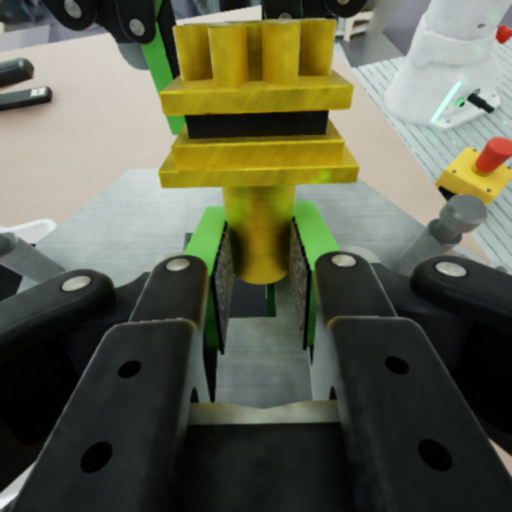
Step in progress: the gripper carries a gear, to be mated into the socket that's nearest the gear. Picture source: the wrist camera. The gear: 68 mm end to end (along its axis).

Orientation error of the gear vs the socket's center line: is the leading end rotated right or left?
Left

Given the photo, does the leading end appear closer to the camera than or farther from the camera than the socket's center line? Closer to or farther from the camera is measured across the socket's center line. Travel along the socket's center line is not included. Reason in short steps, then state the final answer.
Leading end at [260, 262], socket at [227, 271]
Gap along the axis ≈ 7.3 mm
Pushed straight in, it lands at [261, 271]
Its miss has a component of 6.2 px closer to the camera
Scale that way ≈ 2.34 px/mm
Offset = 6.2 / 2.34 = 2.6 mm
So: Closer

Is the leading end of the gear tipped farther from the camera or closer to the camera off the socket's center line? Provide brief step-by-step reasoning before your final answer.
If it were straight, the gear would be seen about 26° from end-on
It's seen about 48° from end-on
Its rear end leans 48 - 26 = 22° farther from the camera, so its leading end points closer to the camera
So: Closer

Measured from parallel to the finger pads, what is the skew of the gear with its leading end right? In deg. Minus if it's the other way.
0
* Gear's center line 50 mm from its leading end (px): [256, 114]
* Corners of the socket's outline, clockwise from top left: [185, 233], [272, 230], [276, 317], [175, 319]
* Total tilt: 22 degrees
